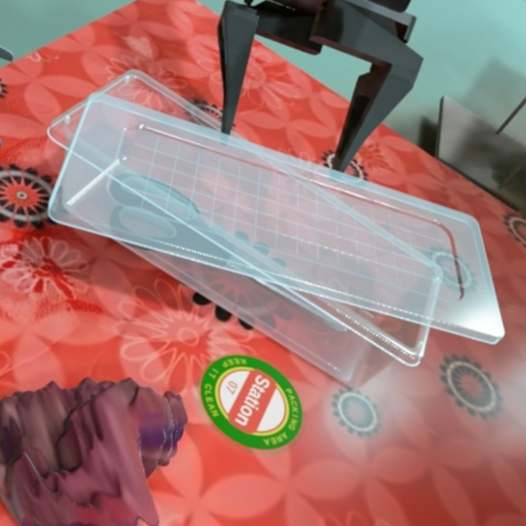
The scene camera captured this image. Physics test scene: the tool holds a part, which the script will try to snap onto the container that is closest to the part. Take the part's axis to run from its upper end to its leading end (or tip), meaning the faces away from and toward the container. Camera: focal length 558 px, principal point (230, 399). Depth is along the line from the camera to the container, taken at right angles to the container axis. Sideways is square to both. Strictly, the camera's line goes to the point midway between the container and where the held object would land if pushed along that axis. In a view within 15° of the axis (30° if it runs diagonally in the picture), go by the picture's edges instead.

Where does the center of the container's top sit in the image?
(268, 204)

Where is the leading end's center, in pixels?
(294, 222)

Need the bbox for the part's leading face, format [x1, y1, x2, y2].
[44, 98, 500, 346]

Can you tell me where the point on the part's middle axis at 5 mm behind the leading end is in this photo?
(297, 216)

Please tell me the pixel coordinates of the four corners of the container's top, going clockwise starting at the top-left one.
(44, 124), (134, 65), (445, 268), (422, 364)

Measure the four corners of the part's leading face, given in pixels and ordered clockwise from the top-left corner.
(90, 98), (471, 223), (500, 346), (44, 219)

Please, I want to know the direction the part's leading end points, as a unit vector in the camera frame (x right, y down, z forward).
[-0.29, 0.49, 0.82]

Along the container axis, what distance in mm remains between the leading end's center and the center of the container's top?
15.0 mm

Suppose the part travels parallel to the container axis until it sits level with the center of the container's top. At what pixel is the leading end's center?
(284, 239)

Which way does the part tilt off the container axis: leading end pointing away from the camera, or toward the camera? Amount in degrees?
Away, 3°

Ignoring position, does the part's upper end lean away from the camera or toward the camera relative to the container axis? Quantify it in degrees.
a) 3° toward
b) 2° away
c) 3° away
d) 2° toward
a

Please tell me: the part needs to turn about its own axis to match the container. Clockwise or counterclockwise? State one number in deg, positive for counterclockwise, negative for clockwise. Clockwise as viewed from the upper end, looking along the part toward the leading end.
-20

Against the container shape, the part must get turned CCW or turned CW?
CW

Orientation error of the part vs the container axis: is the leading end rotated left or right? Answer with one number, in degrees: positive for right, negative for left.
4

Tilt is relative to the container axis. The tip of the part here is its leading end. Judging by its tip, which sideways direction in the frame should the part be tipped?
Left

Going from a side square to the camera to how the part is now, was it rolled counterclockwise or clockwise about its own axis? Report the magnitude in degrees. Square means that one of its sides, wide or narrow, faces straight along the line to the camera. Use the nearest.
Counterclockwise, 17°

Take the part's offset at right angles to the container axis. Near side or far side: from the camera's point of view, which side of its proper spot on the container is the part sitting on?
Near side

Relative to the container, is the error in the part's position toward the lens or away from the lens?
Toward the lens

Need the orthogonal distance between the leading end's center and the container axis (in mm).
32.1 mm
